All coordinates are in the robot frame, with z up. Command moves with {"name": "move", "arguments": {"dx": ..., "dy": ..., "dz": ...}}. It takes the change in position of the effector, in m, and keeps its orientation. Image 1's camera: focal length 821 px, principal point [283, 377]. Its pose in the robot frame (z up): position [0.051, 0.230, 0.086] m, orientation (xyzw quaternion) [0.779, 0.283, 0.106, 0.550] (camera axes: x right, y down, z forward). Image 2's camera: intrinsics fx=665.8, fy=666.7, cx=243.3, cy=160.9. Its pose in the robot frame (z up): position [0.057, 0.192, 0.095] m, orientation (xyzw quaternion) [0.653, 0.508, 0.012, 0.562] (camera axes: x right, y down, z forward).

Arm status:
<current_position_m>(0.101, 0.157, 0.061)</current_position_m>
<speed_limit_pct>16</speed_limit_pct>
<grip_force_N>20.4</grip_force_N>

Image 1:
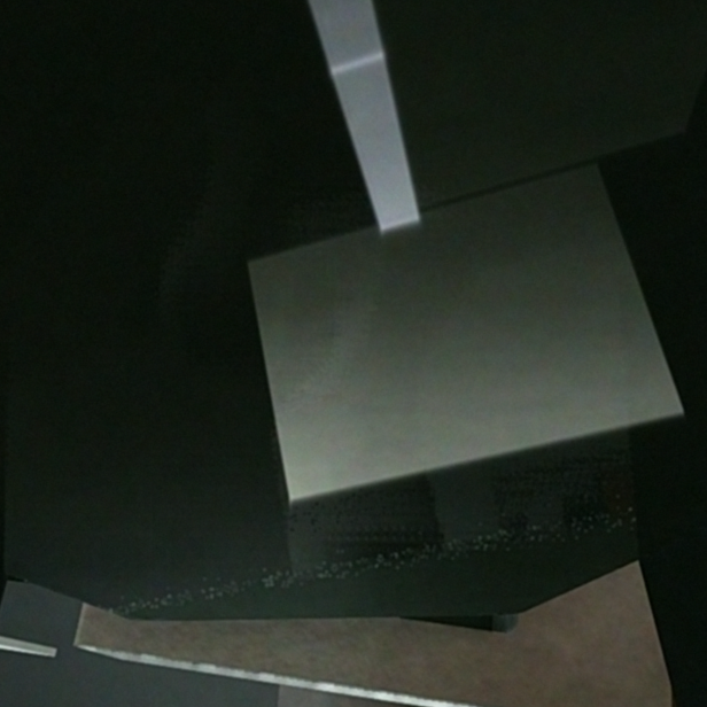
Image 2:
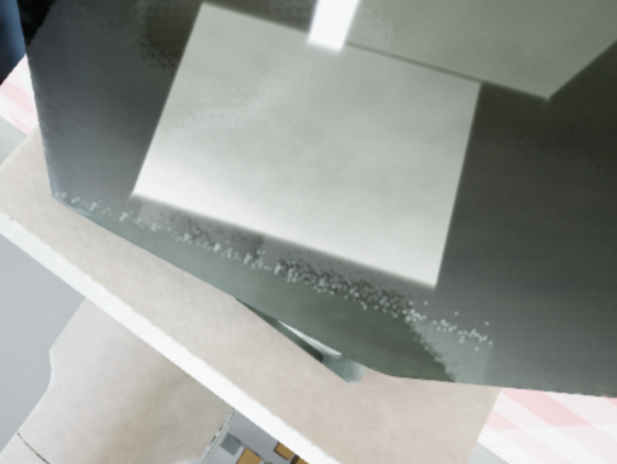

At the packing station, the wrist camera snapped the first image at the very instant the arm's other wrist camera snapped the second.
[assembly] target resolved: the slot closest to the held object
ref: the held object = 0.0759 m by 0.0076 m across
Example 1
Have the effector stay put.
{"name": "move", "arguments": {"dx": 0.000, "dy": 0.000, "dz": 0.000}}
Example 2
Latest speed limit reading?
16%
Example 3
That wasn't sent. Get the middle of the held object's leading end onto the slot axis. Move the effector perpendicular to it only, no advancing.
{"name": "move", "arguments": {"dx": 0.001, "dy": 0.001, "dz": -0.005}}
